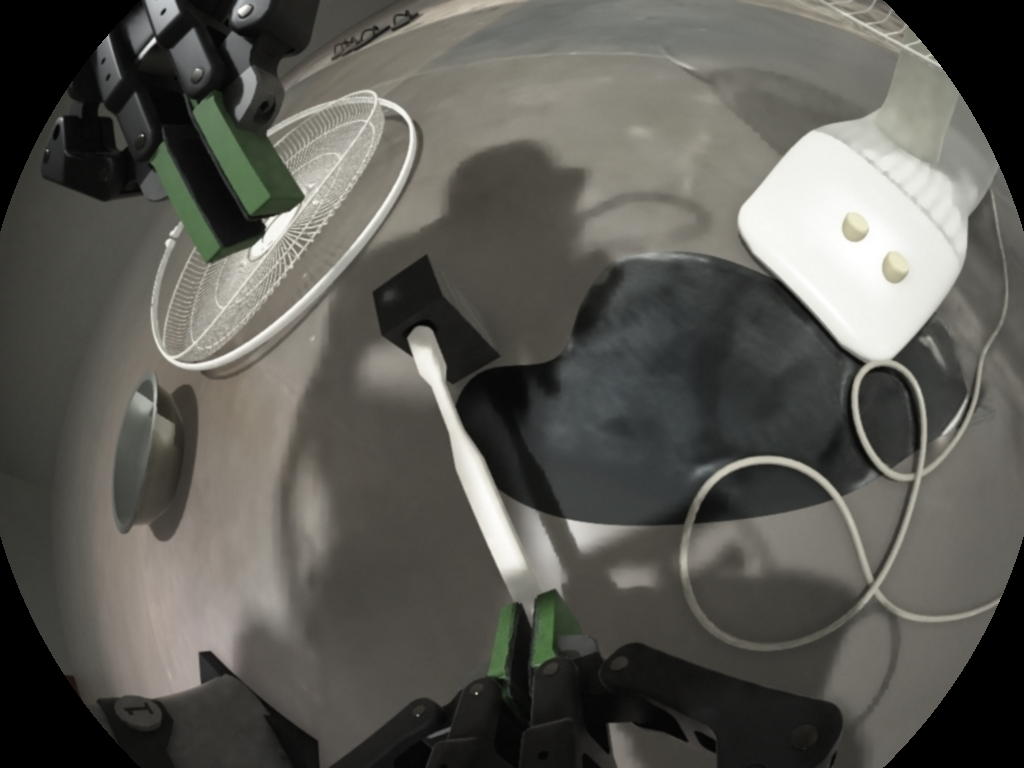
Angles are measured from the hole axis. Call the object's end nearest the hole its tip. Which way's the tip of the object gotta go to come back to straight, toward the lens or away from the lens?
Away

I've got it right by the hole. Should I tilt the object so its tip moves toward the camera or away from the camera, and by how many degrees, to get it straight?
Tip away from the camera, 4°

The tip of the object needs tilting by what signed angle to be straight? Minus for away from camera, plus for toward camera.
-4°

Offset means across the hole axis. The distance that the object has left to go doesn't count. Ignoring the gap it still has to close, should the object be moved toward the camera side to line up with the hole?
No

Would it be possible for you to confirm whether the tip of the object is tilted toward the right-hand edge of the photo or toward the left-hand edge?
It is tilted toward the left-hand edge.

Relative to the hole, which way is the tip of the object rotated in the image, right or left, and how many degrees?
Left, 2 degrees

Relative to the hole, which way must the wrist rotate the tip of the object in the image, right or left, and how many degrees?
Right, 2 degrees
